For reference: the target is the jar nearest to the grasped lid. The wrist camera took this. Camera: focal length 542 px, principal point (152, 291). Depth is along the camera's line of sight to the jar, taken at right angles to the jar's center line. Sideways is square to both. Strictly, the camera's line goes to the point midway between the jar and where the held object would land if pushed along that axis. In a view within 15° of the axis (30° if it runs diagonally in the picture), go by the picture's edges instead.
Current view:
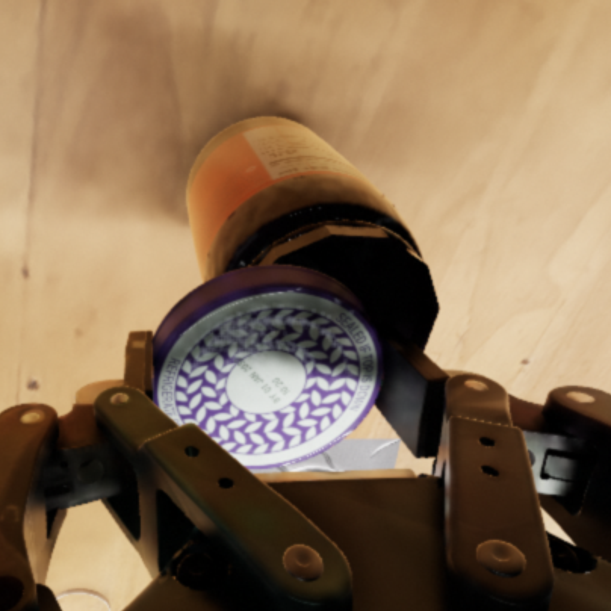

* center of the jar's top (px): (335, 326)
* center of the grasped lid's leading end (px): (260, 365)
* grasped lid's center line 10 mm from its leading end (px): (267, 386)
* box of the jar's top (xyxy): [236, 234, 438, 403]
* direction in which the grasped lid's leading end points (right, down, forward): [-0.03, -0.49, 0.87]
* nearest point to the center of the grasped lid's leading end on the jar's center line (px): (343, 339)
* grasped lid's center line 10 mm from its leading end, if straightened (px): (266, 386)
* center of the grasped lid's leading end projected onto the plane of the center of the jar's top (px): (255, 351)
